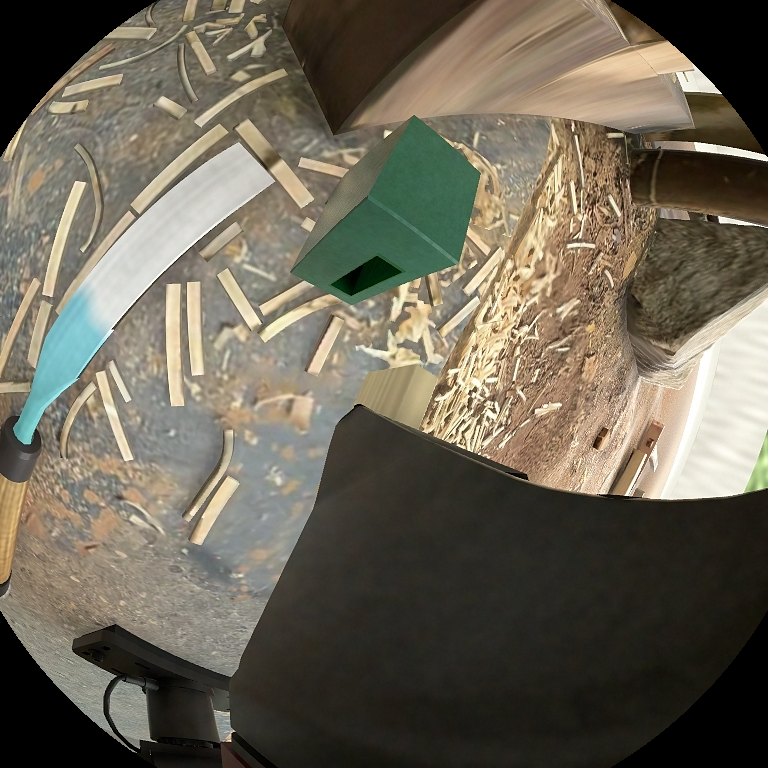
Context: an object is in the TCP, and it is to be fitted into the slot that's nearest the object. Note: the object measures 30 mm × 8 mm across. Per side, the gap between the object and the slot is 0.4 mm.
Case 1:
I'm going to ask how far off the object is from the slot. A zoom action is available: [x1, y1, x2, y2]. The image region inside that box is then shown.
[230, 150, 560, 480]
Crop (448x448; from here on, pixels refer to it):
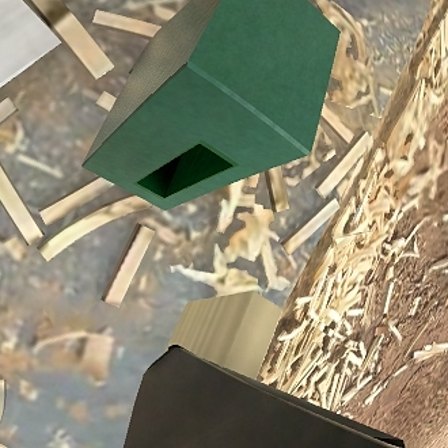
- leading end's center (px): (229, 304)
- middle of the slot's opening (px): (179, 174)
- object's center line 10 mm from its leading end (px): (212, 345)
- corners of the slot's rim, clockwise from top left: (135, 182), (199, 143), (234, 166), (164, 198)
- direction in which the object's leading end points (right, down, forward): [0.39, -0.89, 0.24]
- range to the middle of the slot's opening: 9.6 cm
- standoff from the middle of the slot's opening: 23.5 mm
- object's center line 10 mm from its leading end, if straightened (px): (216, 347)
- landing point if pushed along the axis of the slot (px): (258, 213)
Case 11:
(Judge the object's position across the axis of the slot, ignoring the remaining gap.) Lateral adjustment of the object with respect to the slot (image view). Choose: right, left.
Left
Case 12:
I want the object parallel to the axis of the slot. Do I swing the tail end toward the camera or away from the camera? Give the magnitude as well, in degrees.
away, 4°
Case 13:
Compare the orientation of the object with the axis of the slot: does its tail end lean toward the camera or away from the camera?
toward
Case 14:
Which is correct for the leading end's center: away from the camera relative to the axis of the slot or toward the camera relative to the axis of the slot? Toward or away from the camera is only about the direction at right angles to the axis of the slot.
away
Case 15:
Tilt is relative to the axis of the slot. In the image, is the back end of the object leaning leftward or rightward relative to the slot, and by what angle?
Leftward, 5°
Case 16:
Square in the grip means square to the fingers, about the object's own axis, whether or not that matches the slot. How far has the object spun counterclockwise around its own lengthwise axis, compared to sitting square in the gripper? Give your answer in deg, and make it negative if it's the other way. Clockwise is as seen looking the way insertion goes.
7
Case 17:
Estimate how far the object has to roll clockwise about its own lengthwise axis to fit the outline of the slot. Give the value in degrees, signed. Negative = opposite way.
6
